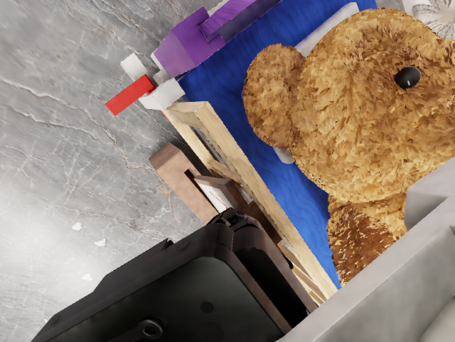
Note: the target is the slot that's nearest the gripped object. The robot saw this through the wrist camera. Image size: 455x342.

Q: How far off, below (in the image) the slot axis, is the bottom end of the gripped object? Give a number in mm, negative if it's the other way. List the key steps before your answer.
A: Leading end at (218, 207), slot at (209, 197)
Gap along the axis ≈ 21.0 mm
Pushed straight in, it lands at (211, 200)
Its miss has a component of 2.9 px toward the bottom of the picture
Scale that way ≈ 0.98 px/mm
Offset = 2.9 / 0.98 = 3.0 mm
Final answer: 3.0
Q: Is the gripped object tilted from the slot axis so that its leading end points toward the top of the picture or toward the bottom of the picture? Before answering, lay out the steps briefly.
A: Leading end at (218, 207)
10 mm back along its center line: (222, 209)
If it were straight, that would be at (222, 211)
The difference has a component of 2.3 px toward the top of the picture
At about 1.09 px/mm, that's 2.3 / 1.09 = 2.1 mm
Its rear end leans asin(2.1 / 10) = 12° that way, so its leading end points toward the bottom of the picture
Final answer: Down
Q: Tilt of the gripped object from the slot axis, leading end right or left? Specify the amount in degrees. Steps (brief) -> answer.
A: Leading end at (218, 207)
10 mm back along its center line: (222, 209)
If it were straight, that would be at (222, 211)
The difference has a component of 0.5 px left
At about 1.1 px/mm, that's 0.5 / 1.1 = 0.5 mm
Its rear end leans asin(0.5 / 10) = 3° that way, so its leading end points right
Final answer: 3 degrees right
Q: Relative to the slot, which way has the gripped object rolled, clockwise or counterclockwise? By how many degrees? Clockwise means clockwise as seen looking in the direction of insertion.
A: 4 degrees clockwise
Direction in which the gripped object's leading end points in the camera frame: [-0.33, -0.02, 0.94]
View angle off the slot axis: 27 degrees
